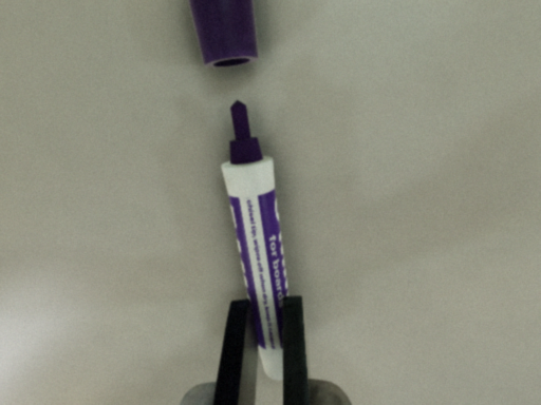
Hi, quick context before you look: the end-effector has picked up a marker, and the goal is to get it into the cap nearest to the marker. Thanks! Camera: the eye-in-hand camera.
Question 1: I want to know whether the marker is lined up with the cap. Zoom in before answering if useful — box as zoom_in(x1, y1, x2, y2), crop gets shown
zoom_in(120, 50, 300, 230)
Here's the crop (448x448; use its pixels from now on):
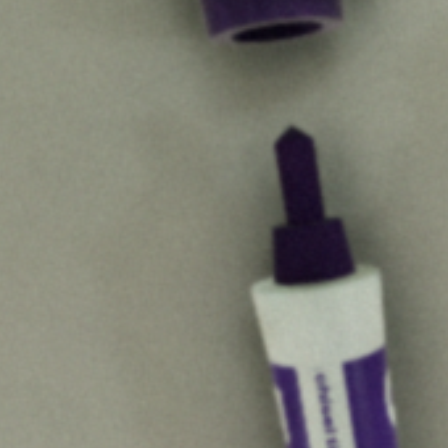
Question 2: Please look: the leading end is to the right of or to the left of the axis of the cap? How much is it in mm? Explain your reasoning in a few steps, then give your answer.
Leading end at (290, 124), cap at (277, 32)
Gap along the axis ≈ 10.5 mm
Pushed straight in, it lands at (274, 29)
Its miss has a component of 2.5 px left
Scale that way ≈ 8.42 px/mm
Offset = 2.5 / 8.42 = 0.3 mm
Final answer: left, 0.3 mm
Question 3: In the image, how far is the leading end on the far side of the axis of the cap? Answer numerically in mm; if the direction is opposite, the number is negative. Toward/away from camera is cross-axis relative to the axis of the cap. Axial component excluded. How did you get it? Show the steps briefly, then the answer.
Leading end at (290, 124), cap at (277, 32)
Gap along the axis ≈ 10.5 mm
Pushed straight in, it lands at (274, 29)
Its miss has a component of 3.5 px to the near side
Scale that way ≈ 1.5 px/mm
Offset = 3.5 / 1.5 = 2.3 mm
Final answer: -2.3
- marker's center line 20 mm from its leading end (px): (316, 283)
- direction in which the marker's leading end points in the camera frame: [-0.13, -0.94, -0.32]
